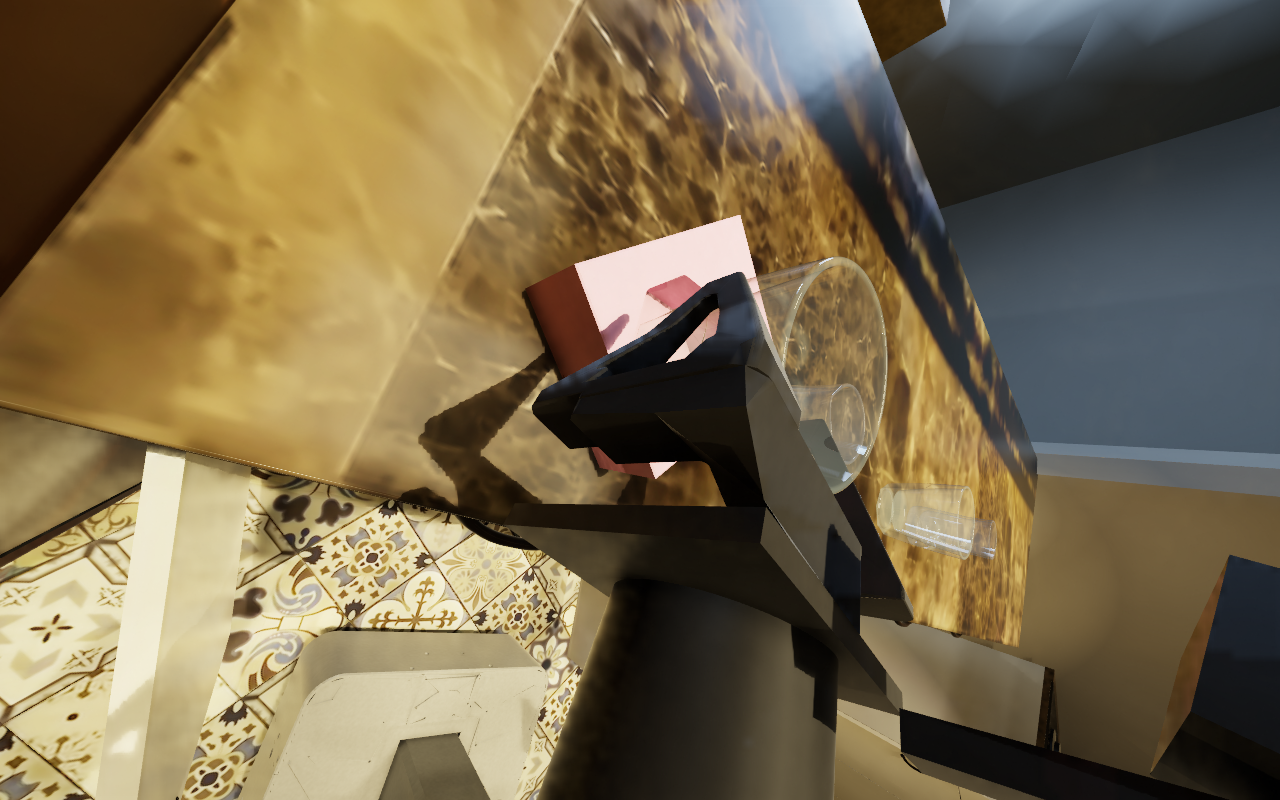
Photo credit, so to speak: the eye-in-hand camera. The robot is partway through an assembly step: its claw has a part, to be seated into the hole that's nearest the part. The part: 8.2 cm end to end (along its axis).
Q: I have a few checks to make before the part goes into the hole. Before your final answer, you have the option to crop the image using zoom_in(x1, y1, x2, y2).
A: zoom_in(510, 60, 970, 520)
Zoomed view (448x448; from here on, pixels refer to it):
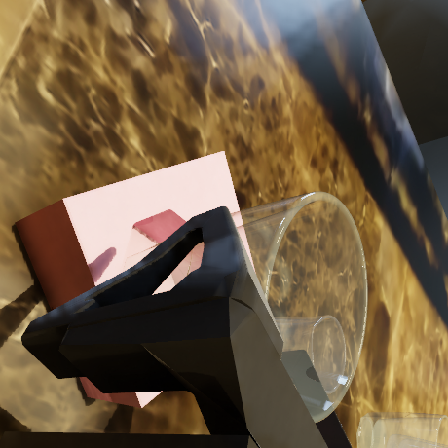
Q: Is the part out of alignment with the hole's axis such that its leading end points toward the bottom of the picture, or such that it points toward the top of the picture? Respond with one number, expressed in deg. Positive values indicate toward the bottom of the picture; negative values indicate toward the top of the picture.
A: -4
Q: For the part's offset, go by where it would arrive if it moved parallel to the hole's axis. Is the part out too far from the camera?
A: No
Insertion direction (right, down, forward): [-0.65, 0.01, 0.76]
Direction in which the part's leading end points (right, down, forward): [-0.65, -0.07, 0.76]
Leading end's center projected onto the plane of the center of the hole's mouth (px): [154, 306]
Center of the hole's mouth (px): [173, 280]
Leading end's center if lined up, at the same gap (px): [177, 279]
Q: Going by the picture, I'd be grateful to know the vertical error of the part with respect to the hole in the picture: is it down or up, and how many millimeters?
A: Down, 12.1 mm
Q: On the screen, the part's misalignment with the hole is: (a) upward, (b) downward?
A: (b) downward
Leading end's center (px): [158, 305]
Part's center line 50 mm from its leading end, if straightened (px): [245, 298]
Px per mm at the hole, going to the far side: 1.3
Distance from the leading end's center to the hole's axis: 20.0 mm
